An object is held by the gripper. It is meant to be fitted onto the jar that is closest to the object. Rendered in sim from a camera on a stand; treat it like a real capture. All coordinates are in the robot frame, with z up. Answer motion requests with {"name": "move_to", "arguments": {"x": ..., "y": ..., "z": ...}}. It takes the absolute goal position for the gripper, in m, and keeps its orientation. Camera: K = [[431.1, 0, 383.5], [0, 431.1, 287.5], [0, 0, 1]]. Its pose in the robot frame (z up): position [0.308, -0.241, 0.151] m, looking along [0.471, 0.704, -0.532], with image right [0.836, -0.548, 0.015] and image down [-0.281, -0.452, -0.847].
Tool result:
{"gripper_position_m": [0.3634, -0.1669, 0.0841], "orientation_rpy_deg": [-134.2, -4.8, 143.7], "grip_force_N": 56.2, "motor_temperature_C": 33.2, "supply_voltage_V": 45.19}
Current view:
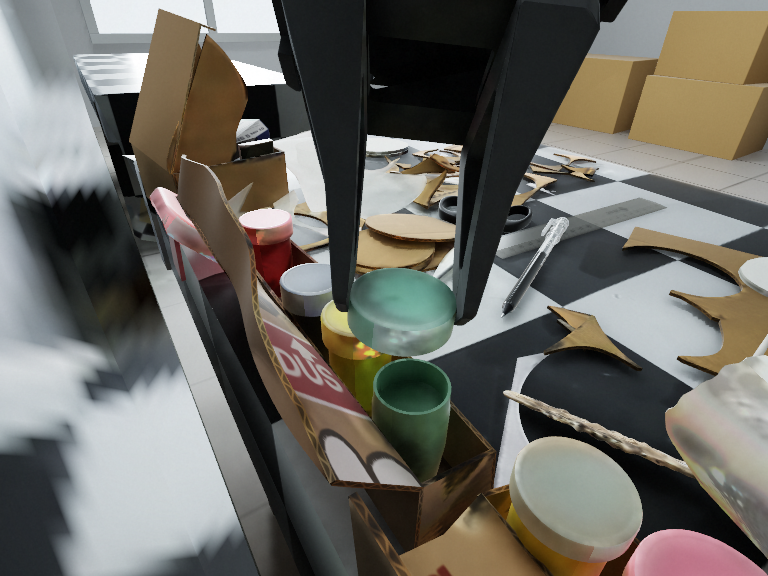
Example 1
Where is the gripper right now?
[0.3634, -0.1669, 0.0841]
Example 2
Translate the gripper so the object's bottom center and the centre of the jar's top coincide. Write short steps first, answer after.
Now at [0.3634, -0.1669, 0.0841]
Move by [0.0044, -0.0022, -0.0259]
x: 0.3634 + 0.0044 = 0.3678
y: -0.1669 - 0.0022 = -0.1691
z: 0.0841 - 0.0259 = 0.0582
Answer: {"name": "move_to", "arguments": {"x": 0.3678, "y": -0.1691, "z": 0.0582}}
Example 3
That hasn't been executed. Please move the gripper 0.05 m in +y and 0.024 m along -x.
{"name": "move_to", "arguments": {"x": 0.3394, "y": -0.1169, "z": 0.0841}}
